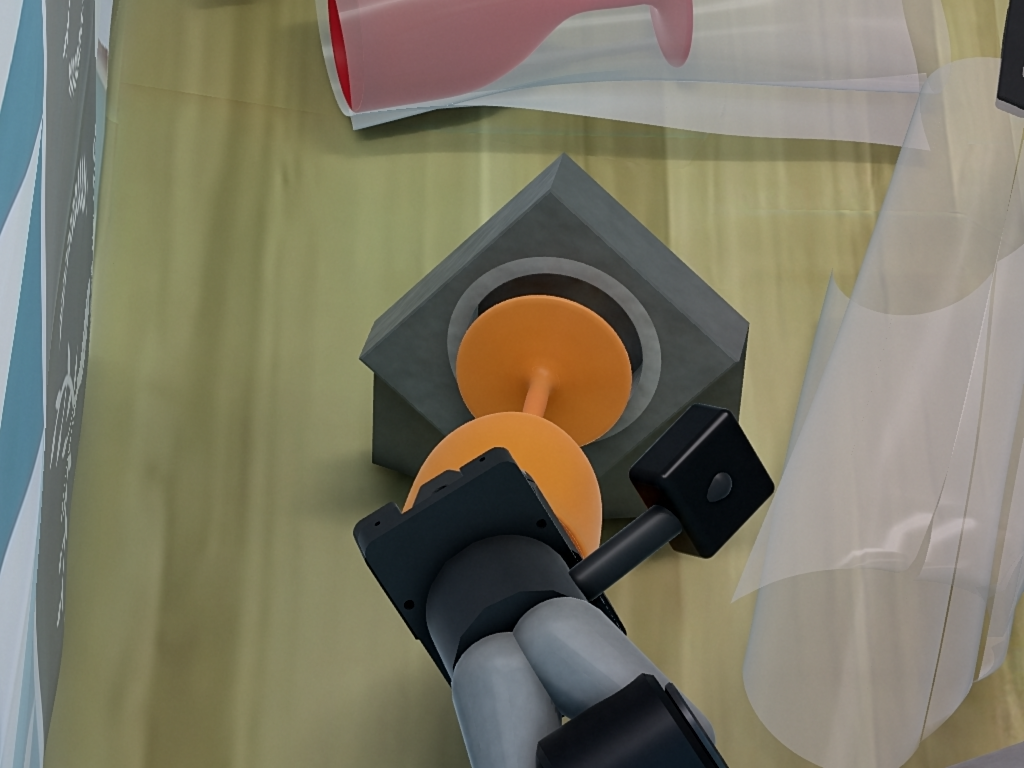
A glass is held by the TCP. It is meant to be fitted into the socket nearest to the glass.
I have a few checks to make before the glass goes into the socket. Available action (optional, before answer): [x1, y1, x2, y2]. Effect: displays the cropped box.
[350, 190, 660, 500]
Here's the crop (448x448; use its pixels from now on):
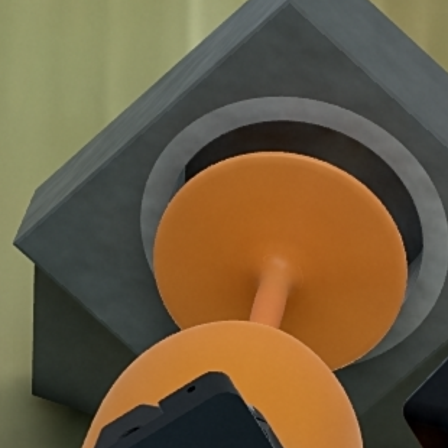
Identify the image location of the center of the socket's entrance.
x=294, y=234
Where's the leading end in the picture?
x=280, y=263
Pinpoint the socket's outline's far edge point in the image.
x=258, y=338
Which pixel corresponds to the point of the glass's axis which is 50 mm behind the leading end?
x=257, y=346
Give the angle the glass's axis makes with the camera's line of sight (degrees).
30°
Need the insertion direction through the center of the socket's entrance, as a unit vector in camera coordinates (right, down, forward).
[0.18, -0.50, 0.85]
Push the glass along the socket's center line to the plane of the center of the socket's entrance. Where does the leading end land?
x=288, y=241
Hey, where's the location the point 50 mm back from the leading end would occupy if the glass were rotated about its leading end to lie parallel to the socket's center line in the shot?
x=250, y=349
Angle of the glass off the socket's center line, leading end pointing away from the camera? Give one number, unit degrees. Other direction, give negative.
2
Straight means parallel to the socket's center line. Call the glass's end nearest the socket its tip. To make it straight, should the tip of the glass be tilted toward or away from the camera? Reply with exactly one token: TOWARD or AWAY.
TOWARD
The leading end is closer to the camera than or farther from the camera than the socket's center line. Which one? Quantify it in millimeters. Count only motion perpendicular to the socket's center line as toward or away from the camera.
farther, 2.9 mm
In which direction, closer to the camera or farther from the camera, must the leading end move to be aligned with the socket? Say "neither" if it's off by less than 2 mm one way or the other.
closer
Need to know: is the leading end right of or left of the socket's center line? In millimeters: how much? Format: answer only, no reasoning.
left, 1.1 mm
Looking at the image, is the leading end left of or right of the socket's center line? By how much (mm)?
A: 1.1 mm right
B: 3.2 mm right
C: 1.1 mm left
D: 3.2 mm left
C
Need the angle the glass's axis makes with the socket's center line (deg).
3°
